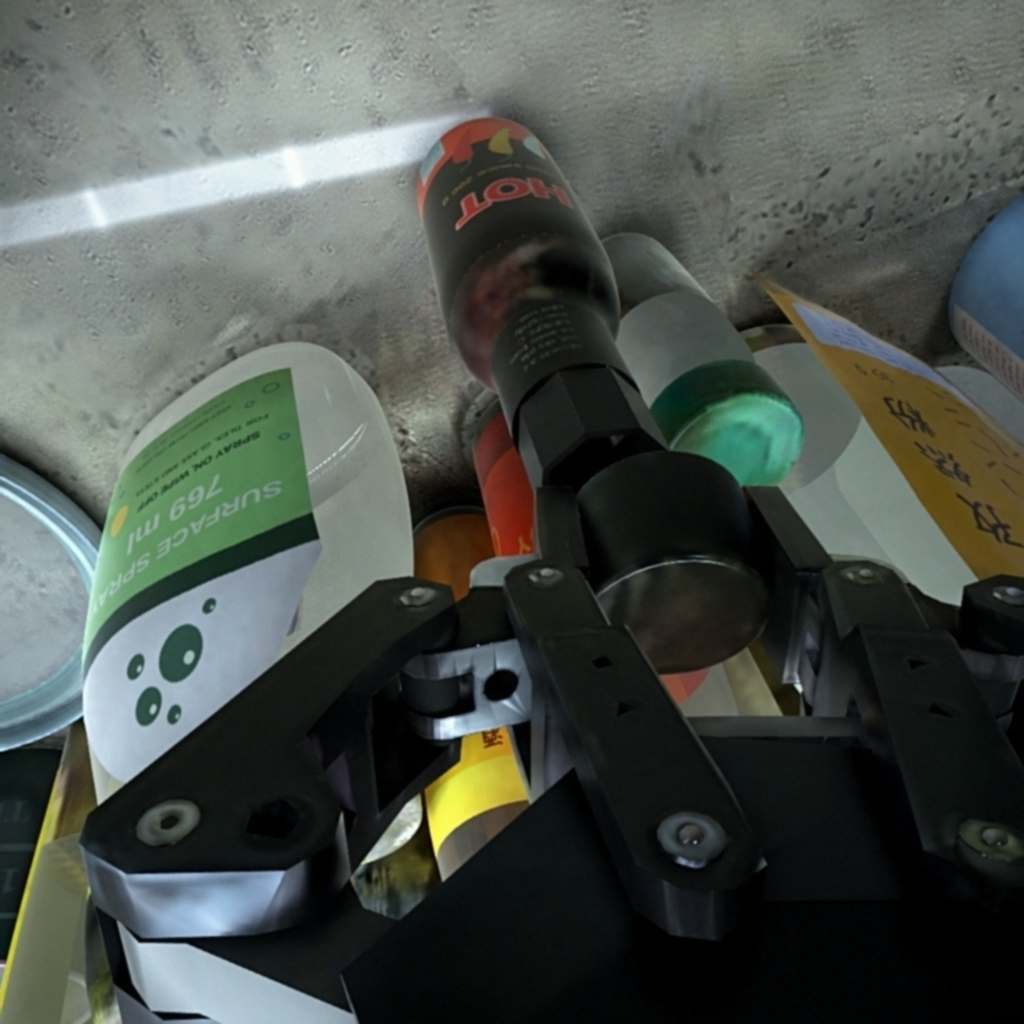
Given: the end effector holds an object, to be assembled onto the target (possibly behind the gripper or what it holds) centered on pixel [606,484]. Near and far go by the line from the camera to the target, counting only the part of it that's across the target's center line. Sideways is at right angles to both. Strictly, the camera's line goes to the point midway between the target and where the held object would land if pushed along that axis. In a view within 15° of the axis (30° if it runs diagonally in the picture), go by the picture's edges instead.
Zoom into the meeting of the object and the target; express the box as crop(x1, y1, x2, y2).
crop(470, 240, 860, 630)
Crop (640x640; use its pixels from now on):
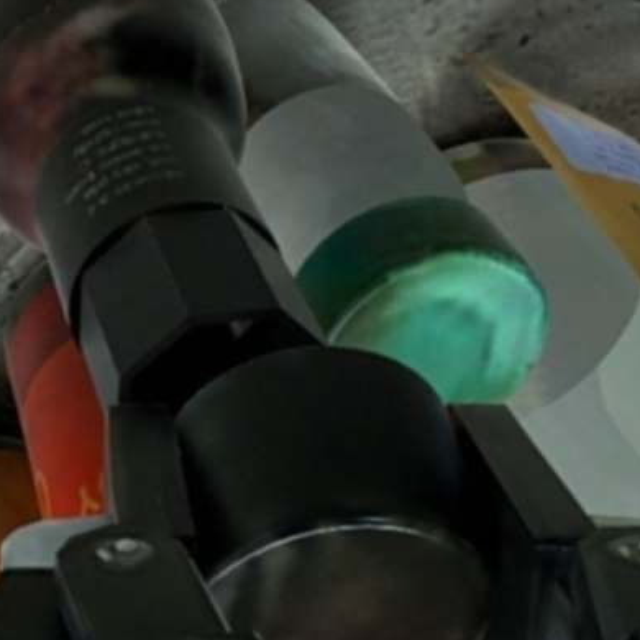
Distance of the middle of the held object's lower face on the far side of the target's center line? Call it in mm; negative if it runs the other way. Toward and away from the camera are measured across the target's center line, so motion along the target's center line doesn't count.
+3.0
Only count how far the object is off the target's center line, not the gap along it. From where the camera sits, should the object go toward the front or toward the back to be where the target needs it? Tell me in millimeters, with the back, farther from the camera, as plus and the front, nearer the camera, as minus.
-3.0 mm
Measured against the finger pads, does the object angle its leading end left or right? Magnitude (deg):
1° left
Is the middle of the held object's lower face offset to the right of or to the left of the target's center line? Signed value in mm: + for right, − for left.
+6.0
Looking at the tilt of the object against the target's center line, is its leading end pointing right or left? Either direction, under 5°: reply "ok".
Right
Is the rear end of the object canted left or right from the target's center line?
Left
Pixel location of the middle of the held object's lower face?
(303, 455)
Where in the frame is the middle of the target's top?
(223, 401)
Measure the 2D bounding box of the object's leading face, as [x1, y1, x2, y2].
[160, 343, 449, 552]
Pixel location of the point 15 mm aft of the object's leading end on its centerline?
(323, 551)
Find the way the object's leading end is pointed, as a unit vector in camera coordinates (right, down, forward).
[-0.03, -0.70, 0.72]
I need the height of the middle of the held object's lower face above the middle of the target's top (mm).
11.0
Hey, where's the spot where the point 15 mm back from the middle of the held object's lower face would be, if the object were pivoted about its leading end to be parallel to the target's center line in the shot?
(346, 544)
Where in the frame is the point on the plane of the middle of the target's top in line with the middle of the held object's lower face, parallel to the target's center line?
(275, 396)
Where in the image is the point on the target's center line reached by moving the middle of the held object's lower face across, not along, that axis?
(249, 460)
